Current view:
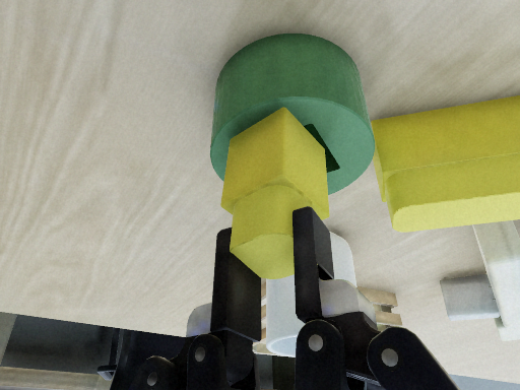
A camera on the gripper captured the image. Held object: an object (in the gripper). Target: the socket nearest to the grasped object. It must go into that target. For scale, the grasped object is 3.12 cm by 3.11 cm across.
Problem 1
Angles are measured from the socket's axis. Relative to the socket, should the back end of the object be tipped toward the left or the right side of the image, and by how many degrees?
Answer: Toward the right side, 2.9 degrees
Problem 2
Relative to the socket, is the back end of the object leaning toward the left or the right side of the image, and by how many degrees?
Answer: Toward the left side, 2.9 degrees
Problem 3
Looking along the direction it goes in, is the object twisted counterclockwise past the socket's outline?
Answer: Yes.
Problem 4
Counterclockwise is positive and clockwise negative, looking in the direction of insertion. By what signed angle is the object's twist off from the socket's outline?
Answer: +10.7°
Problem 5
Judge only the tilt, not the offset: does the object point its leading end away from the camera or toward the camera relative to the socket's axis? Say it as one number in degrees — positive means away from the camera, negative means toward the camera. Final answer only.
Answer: +5.7
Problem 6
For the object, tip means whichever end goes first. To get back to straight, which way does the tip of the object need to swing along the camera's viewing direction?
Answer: Toward the camera
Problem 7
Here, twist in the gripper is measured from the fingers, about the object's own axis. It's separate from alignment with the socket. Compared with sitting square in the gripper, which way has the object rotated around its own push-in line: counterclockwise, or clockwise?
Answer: It has rotated counterclockwise, by 11.0 degrees.
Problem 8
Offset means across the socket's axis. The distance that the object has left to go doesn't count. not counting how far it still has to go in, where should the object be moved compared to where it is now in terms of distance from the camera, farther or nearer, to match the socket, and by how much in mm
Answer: farther, 13.8 mm
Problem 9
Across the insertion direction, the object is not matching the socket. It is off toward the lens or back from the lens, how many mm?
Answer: Toward the lens, 13.8 mm.
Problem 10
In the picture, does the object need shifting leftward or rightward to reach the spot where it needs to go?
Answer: It needs shifting rightward.
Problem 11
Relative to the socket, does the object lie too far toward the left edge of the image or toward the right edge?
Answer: It lies too far toward the left edge.
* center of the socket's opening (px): (291,159)
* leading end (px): (277,144)
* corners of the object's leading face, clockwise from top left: (228,139), (284,105), (325,149), (271,176)
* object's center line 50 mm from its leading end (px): (274,238)
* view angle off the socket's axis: 51.3°
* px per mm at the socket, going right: 2.1
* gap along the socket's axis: 2.0 mm
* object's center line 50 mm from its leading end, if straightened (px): (281,244)
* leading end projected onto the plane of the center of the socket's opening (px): (277,141)
